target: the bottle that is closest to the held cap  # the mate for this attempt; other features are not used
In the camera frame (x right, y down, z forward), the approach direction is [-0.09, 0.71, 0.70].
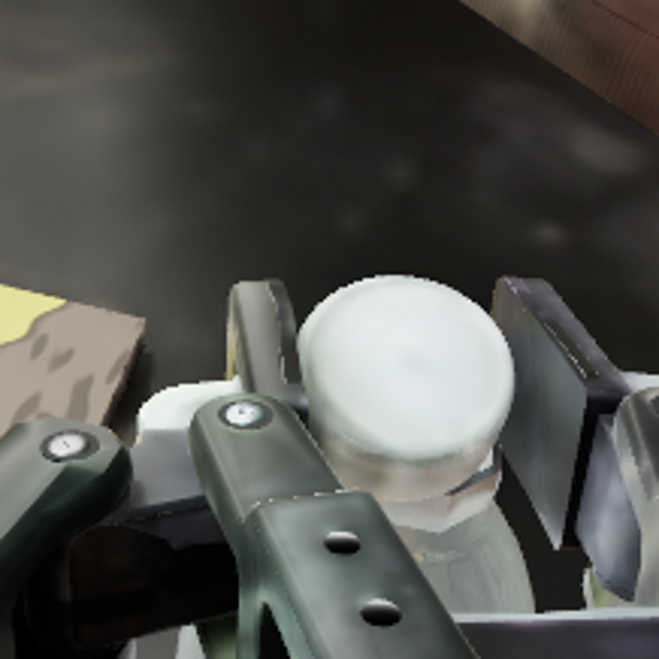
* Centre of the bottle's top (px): x=423, y=429
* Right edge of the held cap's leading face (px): x=495, y=437
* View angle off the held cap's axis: 31°
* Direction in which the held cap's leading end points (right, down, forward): [-0.02, 0.51, 0.86]
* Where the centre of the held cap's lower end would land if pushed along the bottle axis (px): x=385, y=429
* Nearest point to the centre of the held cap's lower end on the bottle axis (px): x=430, y=407
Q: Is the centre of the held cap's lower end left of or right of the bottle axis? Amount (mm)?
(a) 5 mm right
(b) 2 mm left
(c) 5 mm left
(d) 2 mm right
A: c
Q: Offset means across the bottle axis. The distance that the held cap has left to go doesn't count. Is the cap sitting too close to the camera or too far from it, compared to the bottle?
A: Too close
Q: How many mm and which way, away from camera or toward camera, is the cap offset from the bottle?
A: 2 mm toward the camera.
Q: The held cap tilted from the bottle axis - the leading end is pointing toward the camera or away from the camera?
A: Away
